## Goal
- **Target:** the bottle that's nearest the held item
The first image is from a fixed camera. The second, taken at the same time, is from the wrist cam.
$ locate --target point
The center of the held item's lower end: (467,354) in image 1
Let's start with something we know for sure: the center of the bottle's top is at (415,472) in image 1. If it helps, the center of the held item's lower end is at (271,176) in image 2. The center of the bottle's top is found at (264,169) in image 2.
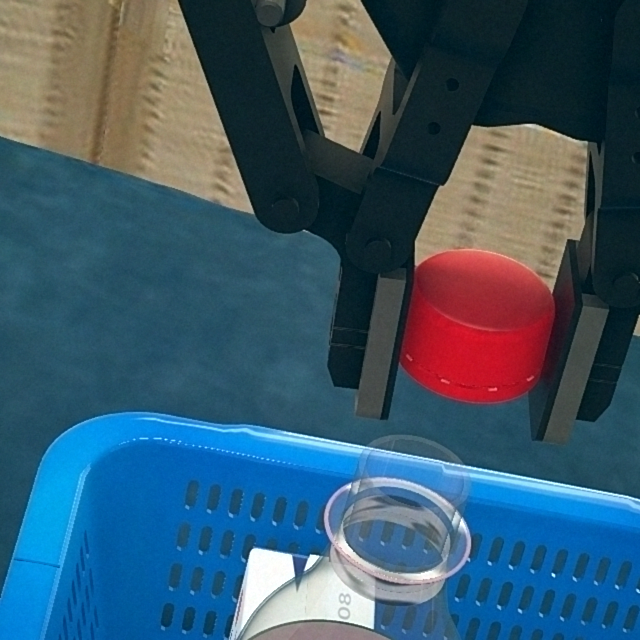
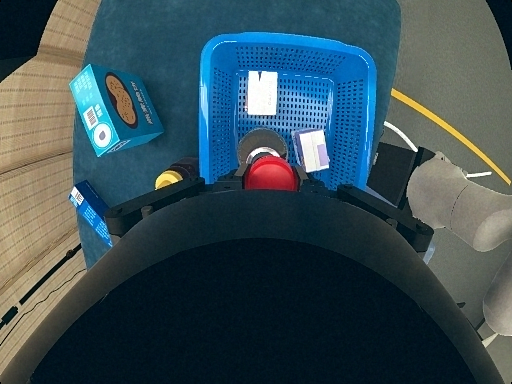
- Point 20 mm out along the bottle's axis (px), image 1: (437,401)
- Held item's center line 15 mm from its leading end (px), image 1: (481,296)
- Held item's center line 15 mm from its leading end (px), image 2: (271,183)
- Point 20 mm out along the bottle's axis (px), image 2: (265,175)
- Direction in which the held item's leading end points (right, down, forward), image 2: [0.07, -0.35, 0.94]
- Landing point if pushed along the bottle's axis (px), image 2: (269,167)
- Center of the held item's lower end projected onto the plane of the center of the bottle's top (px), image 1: (431,470)
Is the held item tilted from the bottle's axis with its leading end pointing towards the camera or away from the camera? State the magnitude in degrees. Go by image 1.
Away, 2°
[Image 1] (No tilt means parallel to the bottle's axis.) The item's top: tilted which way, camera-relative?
Toward the camera.
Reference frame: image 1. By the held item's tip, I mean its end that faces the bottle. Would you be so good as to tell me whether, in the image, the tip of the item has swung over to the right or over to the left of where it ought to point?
It has swung 3° over to the right.
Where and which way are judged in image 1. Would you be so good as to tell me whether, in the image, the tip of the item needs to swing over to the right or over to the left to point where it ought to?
It needs to swing 3° over to the left.
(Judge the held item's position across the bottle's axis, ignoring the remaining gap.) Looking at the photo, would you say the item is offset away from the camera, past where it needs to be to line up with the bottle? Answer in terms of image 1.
Yes
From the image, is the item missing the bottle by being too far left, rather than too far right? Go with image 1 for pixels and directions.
No
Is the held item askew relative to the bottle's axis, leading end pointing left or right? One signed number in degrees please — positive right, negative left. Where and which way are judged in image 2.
3
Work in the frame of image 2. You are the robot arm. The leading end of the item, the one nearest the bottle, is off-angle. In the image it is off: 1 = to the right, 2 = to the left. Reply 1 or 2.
1
